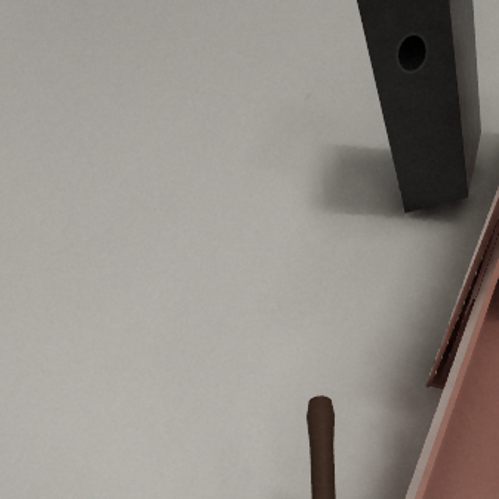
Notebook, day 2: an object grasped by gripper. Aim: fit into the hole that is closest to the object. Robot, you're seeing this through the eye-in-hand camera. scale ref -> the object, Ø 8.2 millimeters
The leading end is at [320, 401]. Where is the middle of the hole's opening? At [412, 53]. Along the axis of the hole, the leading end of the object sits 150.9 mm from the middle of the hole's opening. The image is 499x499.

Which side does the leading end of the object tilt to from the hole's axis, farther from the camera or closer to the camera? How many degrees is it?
1 degree closer
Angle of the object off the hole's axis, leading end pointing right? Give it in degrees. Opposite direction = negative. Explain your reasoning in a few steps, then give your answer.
Leading end at [320, 401]
20 mm back along its center line: [322, 466]
If it were straight, that would be at [303, 463]
The difference has a component of 18.7 px right
At about 3.52 px/mm, that's 18.7 / 3.52 = 5.3 mm
Its back end leans asin(5.3 / 20) = 15° that way, so its leading end points left
Answer: -15
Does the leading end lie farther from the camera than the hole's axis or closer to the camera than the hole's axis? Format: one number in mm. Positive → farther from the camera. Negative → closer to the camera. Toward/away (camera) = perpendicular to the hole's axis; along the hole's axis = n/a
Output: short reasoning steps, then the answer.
Leading end at [320, 401], hole at [412, 53]
Gap along the axis ≈ 150.9 mm
Pushed straight in, it lands at [412, 47]
Its miss has a component of 5.7 px closer to the camera
Scale that way ≈ 3.57 px/mm
Offset = 5.7 / 3.57 = 1.6 mm
Answer: -1.6
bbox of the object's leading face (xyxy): [307, 395, 332, 407]
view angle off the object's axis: 61 degrees
